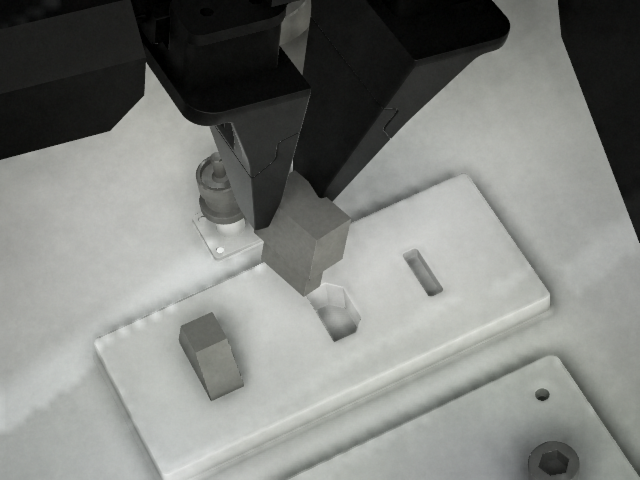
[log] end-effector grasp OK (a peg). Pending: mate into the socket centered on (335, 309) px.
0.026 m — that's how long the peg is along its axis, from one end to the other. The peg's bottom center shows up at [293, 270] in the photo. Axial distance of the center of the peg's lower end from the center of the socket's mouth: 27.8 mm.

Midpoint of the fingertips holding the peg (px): [278, 214]
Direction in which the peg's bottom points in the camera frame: [-0.13, 0.66, 0.74]
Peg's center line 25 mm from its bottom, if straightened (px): [283, 214]
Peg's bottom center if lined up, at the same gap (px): [327, 250]
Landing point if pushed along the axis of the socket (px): [302, 328]
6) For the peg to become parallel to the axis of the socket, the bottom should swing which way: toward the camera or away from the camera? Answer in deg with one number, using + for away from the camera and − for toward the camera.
4
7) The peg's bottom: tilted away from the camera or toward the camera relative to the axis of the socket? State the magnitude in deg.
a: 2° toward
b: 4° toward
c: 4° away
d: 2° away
b
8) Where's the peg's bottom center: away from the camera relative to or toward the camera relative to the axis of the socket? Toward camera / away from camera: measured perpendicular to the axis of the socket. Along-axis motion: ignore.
Toward
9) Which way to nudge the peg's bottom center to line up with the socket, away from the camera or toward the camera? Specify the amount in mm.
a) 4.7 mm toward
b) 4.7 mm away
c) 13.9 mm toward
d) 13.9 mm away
b
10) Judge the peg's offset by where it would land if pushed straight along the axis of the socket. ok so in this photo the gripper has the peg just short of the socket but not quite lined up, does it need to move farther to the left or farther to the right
farther to the right
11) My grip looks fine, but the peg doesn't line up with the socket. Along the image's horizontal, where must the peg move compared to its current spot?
To the right of it.
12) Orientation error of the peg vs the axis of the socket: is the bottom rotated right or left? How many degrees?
Left, 13°
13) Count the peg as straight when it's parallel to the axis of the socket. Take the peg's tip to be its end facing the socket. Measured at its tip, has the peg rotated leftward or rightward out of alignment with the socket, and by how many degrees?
Leftward, 13°
